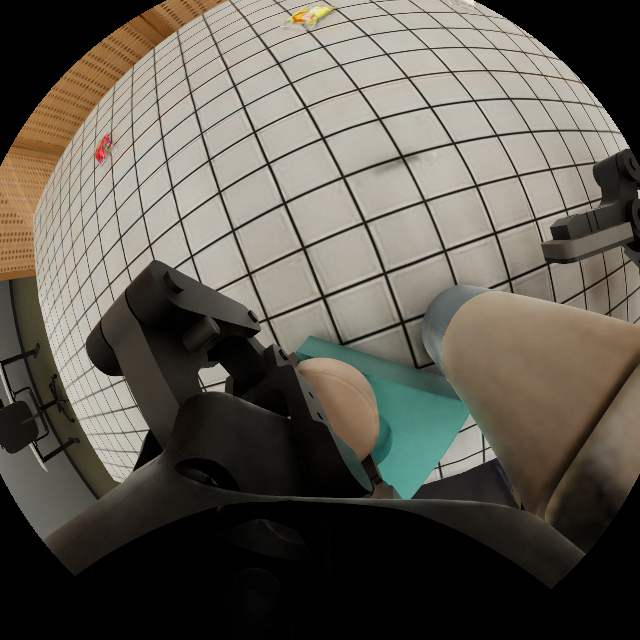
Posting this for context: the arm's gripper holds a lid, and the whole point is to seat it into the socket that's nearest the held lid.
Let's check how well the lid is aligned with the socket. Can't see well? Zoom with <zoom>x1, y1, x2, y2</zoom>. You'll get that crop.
<zoom>180, 240, 490, 550</zoom>
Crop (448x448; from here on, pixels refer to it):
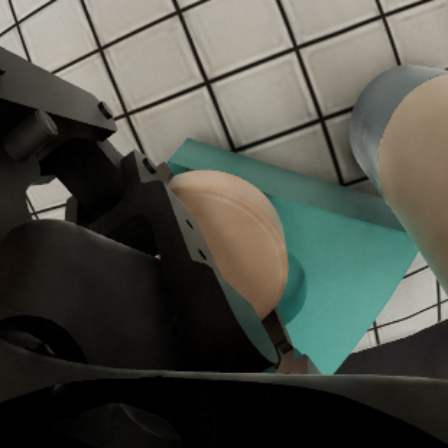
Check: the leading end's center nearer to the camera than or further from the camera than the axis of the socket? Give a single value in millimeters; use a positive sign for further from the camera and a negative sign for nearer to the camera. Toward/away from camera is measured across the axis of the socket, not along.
-30.4
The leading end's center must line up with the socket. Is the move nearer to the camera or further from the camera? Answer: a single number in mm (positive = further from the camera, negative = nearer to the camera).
30.4
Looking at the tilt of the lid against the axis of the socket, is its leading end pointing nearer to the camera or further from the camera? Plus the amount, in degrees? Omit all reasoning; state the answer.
Further, 7°
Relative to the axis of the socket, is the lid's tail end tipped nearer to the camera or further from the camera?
Nearer
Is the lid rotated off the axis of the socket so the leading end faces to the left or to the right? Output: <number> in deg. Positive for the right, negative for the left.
0
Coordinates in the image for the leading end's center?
(207, 243)
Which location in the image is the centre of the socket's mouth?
(236, 291)
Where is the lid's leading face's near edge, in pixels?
(220, 171)
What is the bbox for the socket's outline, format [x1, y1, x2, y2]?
[168, 233, 307, 338]
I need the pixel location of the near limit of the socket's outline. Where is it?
(251, 234)
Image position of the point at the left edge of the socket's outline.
(168, 276)
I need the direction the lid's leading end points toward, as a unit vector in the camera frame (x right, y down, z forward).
[0.15, -0.08, 0.99]
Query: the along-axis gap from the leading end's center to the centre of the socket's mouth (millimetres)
8.8 mm
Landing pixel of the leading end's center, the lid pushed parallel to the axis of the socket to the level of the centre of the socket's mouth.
(210, 232)
